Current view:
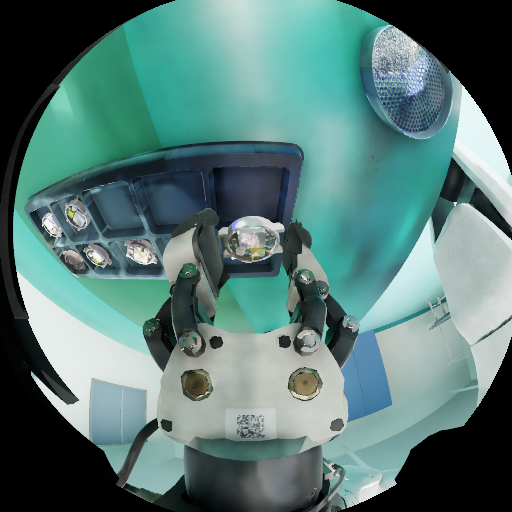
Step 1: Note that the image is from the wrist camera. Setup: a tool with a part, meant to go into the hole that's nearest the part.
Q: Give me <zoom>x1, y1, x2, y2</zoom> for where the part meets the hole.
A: <zoom>170, 110, 340, 280</zoom>
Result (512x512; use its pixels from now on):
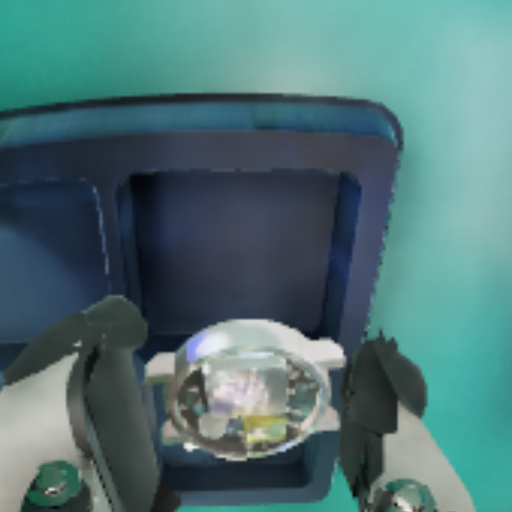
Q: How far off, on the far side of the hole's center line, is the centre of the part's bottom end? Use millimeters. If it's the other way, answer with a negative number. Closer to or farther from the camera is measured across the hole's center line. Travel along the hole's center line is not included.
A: 4.9
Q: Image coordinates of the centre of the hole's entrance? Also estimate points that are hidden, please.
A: (237, 275)
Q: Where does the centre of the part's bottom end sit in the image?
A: (245, 377)
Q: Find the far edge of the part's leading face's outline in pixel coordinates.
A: (250, 428)
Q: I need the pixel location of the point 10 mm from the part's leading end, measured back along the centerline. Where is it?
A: (248, 408)
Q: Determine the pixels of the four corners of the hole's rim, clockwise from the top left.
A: (114, 174), (362, 173), (333, 360), (137, 364)
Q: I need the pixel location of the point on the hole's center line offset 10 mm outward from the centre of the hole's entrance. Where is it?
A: (239, 295)
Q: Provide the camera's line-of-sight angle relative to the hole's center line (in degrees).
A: 32 deg
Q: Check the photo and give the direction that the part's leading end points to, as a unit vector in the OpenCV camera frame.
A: [-0.07, -0.76, 0.65]
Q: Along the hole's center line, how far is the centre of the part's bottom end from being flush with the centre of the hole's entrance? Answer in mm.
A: 36.9 mm
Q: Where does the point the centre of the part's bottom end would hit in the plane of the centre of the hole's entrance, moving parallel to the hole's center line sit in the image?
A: (237, 290)
